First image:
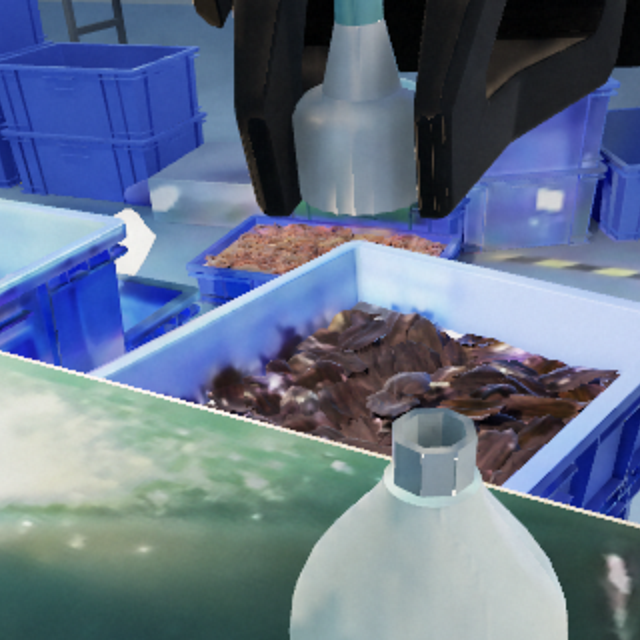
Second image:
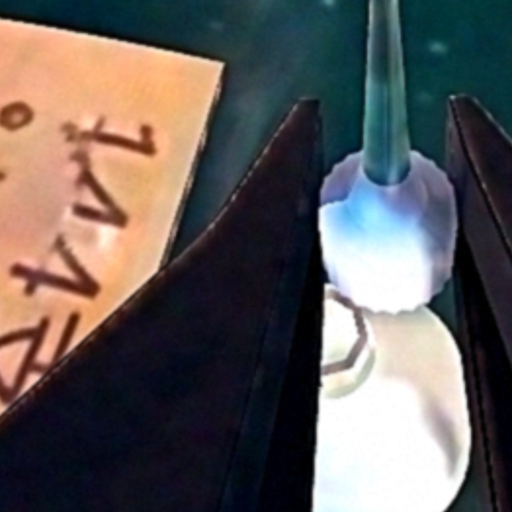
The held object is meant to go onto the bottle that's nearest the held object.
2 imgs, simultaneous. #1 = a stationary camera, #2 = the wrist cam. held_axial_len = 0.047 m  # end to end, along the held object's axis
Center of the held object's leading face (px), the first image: (366, 188)
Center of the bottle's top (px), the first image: (434, 429)
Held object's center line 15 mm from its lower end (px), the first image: (360, 54)
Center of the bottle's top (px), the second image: (326, 331)
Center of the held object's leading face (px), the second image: (387, 247)
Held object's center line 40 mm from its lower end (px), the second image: (383, 36)
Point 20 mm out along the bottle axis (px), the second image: (317, 283)
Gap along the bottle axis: 33.6 mm
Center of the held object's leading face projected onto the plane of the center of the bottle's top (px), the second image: (390, 335)
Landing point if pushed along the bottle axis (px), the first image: (369, 422)
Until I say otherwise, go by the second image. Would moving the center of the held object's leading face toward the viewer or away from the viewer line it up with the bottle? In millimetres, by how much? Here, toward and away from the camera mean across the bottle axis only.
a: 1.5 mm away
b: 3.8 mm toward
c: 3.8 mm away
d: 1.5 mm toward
a
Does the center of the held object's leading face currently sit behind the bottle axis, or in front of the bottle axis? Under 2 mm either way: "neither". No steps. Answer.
neither
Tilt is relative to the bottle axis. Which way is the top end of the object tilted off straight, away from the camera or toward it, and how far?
Away from the camera, 6 degrees
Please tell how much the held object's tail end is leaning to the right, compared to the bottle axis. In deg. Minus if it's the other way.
1
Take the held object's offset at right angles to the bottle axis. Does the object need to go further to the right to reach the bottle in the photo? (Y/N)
N
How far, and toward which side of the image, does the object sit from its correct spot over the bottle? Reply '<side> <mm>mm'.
right 9.3mm
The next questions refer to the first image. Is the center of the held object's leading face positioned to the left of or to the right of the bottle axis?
Left
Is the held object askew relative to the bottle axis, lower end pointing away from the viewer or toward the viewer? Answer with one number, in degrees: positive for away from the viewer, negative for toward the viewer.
5
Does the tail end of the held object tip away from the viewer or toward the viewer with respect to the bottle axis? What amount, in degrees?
Toward, 5°
